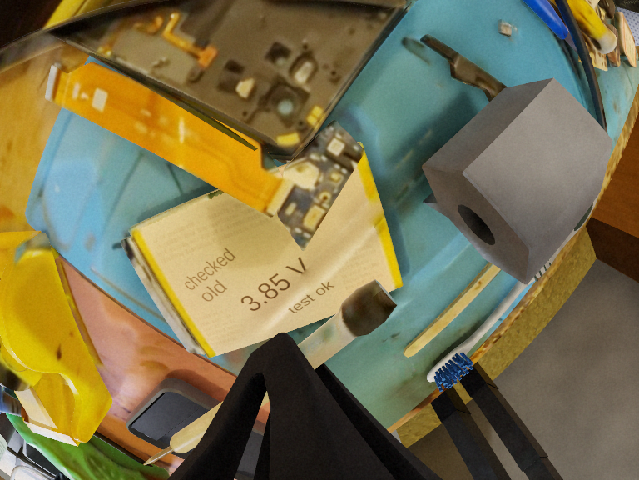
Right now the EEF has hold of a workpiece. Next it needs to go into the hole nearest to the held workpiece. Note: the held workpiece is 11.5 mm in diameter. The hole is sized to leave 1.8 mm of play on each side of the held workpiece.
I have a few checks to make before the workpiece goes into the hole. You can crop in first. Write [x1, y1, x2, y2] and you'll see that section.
[210, 100, 530, 420]
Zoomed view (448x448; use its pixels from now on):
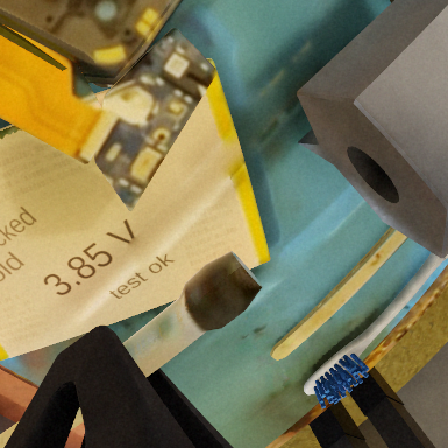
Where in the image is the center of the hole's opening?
(372, 175)
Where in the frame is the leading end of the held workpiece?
(247, 268)
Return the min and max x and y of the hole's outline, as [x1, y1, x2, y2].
[347, 146, 399, 203]
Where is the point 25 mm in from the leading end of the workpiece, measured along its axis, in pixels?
(148, 349)
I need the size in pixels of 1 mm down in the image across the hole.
4.9
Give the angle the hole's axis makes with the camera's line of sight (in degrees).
73 deg
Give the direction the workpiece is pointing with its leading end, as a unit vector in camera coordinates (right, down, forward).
[0.73, -0.67, -0.12]
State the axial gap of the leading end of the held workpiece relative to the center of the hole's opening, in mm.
31.4 mm
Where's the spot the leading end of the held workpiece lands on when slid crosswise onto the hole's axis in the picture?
(259, 280)
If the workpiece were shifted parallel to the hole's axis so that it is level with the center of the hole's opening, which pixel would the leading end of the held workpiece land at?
(368, 156)
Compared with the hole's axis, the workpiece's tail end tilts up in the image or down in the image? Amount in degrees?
0 deg
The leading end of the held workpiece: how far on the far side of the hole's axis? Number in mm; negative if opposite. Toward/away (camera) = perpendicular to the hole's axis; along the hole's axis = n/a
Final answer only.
-6.3
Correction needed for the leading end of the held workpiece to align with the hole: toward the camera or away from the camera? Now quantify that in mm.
Away, 6.3 mm
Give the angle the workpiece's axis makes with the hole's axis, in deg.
1 deg
